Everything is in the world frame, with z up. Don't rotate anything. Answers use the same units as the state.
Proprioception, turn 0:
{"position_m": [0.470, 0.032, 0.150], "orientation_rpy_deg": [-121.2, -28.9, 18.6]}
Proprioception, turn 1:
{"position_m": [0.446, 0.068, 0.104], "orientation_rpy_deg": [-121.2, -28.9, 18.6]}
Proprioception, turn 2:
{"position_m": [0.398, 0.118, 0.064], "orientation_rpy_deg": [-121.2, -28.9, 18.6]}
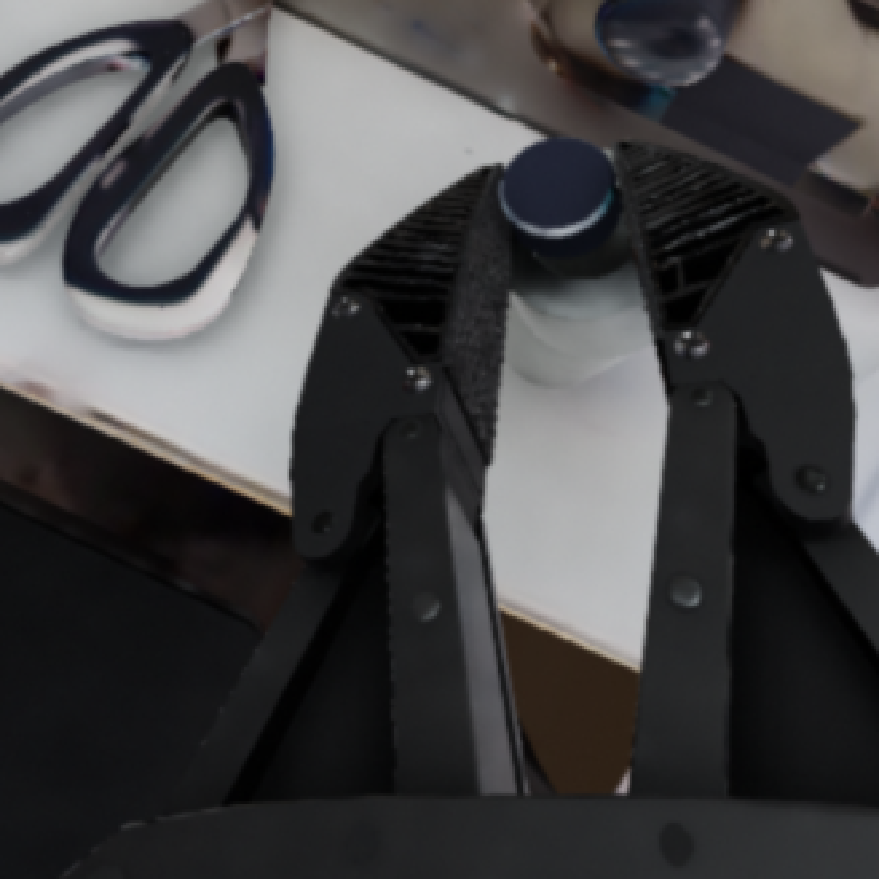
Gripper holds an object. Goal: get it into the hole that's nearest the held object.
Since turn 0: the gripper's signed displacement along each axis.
[-0.072, 0.086, -0.086]
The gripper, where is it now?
[0.398, 0.118, 0.064]
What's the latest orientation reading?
[-121.2, -28.9, 18.6]
